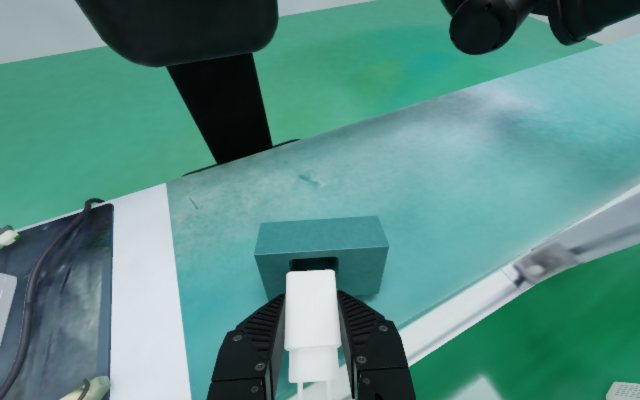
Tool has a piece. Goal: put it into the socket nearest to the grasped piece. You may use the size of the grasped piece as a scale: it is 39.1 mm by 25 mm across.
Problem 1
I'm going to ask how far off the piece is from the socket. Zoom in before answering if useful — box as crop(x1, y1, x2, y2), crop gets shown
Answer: crop(210, 190, 420, 400)
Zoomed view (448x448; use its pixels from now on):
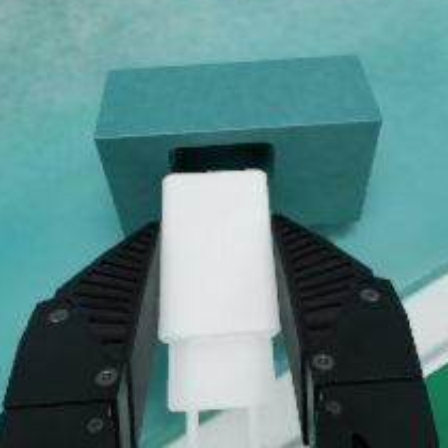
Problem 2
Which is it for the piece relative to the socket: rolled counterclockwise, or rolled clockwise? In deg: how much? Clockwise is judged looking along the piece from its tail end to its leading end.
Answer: 1.2° clockwise
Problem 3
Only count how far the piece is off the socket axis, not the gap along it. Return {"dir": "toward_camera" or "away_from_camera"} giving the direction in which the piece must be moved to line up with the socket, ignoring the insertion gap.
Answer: {"dir": "toward_camera"}
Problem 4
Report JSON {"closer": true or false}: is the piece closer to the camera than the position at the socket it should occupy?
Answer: {"closer": false}
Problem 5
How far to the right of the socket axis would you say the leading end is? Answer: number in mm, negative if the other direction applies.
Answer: -3.2
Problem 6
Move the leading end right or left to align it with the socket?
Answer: Right
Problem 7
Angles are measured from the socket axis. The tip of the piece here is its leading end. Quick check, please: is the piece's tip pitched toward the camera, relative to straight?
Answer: Yes
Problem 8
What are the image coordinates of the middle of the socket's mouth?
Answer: (222, 167)
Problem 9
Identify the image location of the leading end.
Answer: (215, 181)
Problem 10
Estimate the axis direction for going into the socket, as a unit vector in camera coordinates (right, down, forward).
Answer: [-0.06, -0.59, 0.80]
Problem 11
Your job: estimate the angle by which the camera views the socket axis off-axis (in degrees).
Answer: 53.1
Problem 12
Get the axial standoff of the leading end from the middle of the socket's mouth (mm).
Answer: 4.3
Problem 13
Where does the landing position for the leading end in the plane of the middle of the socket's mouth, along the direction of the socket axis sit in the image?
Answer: (214, 171)
